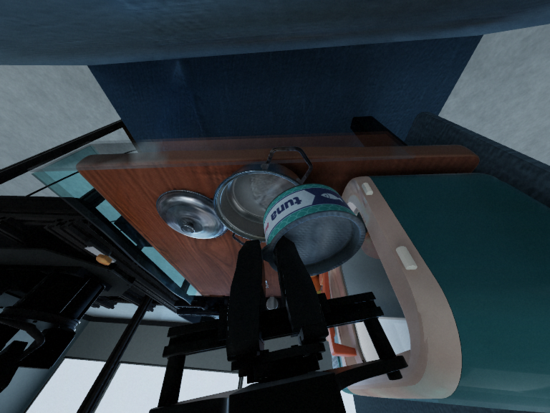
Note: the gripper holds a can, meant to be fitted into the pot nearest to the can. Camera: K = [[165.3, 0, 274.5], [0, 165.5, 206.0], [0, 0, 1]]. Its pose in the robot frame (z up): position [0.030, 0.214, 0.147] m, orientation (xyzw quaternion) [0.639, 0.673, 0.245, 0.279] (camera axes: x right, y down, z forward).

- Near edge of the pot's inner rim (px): [261, 171]
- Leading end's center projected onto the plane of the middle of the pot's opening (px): [301, 197]
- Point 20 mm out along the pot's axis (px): [260, 229]
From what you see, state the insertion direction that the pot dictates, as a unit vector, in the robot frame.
[0.00, 0.00, -1.00]
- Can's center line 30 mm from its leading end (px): [316, 247]
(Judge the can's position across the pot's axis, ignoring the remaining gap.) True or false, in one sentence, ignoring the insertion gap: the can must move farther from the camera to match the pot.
True, it must move farther from the camera.
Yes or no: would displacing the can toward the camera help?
No
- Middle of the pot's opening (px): [263, 213]
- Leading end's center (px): [303, 217]
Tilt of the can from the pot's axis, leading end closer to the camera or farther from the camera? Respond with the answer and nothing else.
Farther
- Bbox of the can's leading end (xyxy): [263, 182, 342, 244]
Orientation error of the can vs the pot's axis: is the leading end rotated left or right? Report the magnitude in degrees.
Left, 13°
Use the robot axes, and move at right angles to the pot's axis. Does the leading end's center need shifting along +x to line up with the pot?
Yes
